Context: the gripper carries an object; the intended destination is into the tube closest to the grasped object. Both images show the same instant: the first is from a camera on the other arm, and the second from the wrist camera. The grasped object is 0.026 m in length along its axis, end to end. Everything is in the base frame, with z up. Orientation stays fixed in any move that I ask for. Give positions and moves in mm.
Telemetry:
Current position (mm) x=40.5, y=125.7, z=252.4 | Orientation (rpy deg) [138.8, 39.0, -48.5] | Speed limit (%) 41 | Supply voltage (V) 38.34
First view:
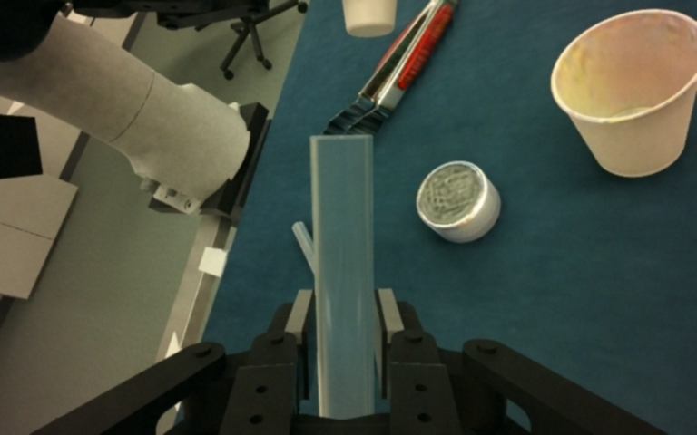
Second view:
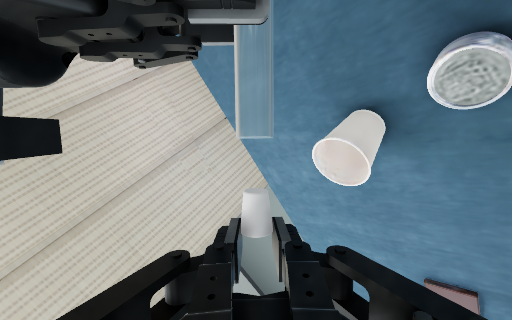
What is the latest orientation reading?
[138.8, 39.0, -48.5]

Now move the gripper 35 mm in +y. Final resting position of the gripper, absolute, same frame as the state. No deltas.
x=40.5, y=160.7, z=252.4
